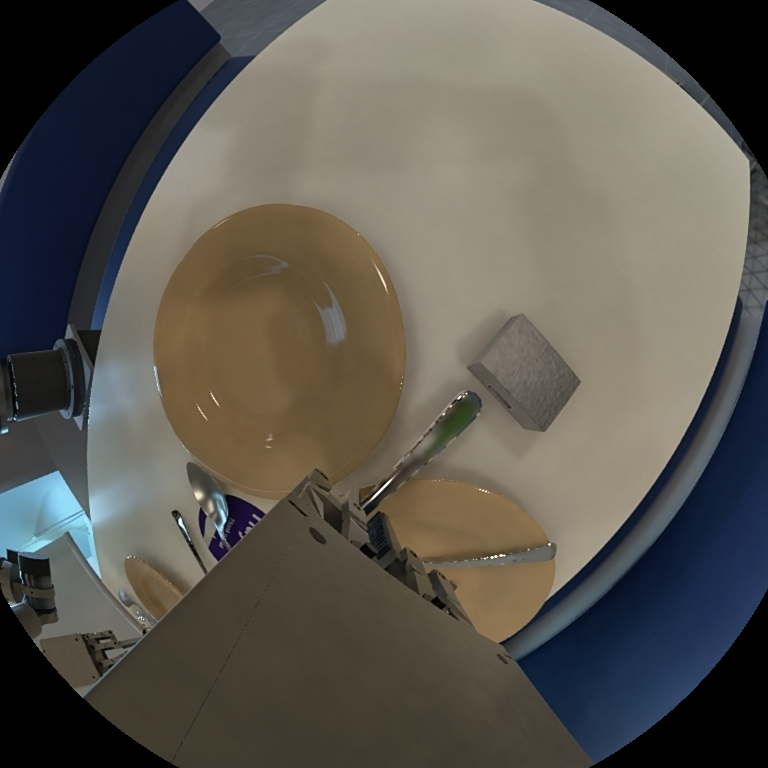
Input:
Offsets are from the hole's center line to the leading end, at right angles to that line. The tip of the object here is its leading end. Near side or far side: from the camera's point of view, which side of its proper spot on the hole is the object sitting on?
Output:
Far side
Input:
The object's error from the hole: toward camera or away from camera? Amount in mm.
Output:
Away from camera, 3.8 mm.
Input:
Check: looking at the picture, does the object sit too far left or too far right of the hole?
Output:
Too far left
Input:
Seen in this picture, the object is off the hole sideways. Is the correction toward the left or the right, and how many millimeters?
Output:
Toward the right, 11.4 mm
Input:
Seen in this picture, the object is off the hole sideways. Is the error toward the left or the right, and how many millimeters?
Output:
Toward the left, 11.4 mm
